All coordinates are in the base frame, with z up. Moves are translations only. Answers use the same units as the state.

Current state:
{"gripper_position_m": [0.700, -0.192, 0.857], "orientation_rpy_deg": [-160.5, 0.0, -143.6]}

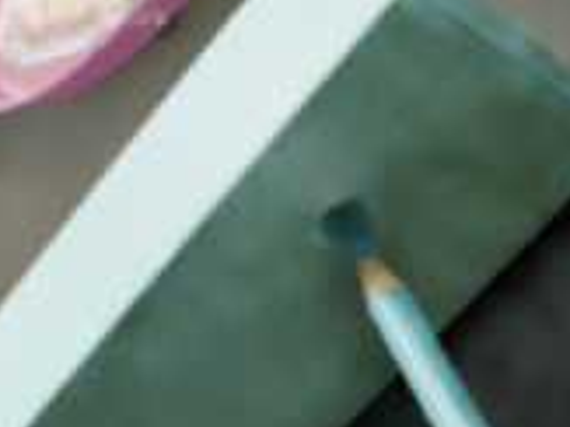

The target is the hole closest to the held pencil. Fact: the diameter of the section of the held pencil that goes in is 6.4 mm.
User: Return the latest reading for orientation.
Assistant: [-160.5, 0.0, -143.6]
